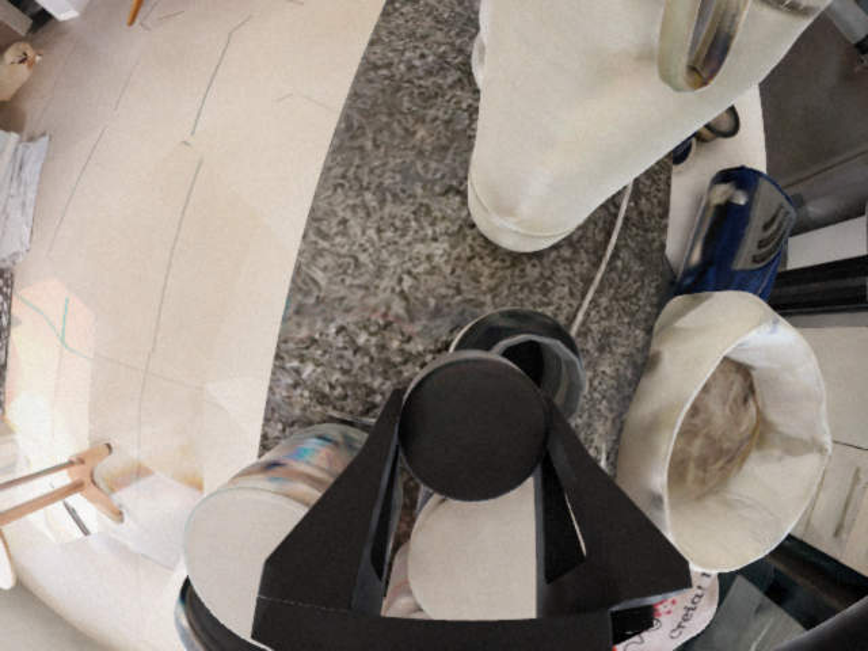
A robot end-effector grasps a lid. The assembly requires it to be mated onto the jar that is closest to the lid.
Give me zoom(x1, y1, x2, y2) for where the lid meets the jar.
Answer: zoom(260, 240, 630, 610)
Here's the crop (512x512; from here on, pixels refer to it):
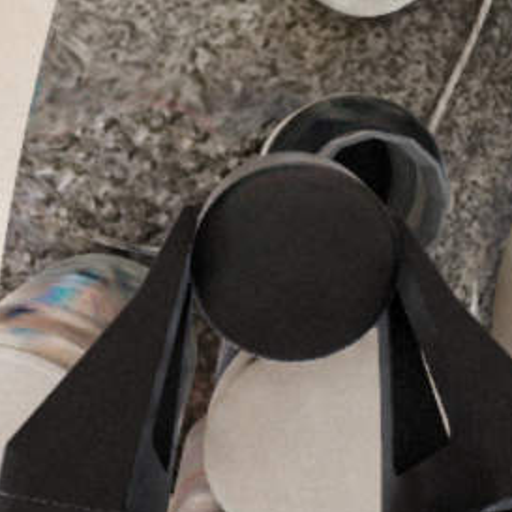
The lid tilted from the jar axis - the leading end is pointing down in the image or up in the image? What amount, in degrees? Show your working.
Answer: Leading end at (290, 244)
20 mm back along its center line: (298, 270)
If it were straight, that would be at (296, 262)
The difference has a component of 8.2 px down in the image
At about 4.49 px/mm, that's 8.2 / 4.49 = 1.8 mm
Its back end leans asin(1.8 / 20) = 5° that way, so its leading end points up in the image
Answer: 5° up
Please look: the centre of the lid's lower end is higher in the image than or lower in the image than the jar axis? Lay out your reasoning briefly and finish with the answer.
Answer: Leading end at (290, 244), jar at (378, 206)
Gap along the axis ≈ 11.9 mm
Pushed straight on, it lands at (286, 235)
Its miss has a component of 27.1 px down in the image
Scale that way ≈ 3.65 px/mm
Offset = 27.1 / 3.65 = 7.4 mm
Answer: Lower
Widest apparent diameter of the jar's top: 149 px
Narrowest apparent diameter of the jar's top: 140 px
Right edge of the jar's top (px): (449, 204)
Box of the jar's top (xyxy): [304, 132, 448, 279]
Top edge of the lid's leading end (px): (291, 150)
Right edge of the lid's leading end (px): (381, 241)
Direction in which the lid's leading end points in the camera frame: [0.00, -0.07, 1.00]
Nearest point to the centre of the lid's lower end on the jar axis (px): (389, 212)
